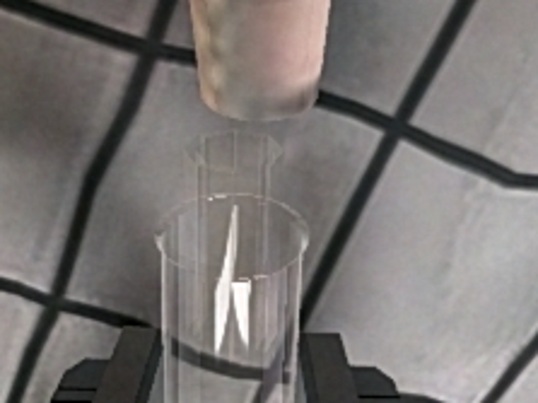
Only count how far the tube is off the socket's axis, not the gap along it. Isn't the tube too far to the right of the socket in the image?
No
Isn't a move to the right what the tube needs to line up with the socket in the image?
Yes
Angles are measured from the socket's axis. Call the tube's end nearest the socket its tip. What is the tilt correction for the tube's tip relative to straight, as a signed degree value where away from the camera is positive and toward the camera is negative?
-3.0°
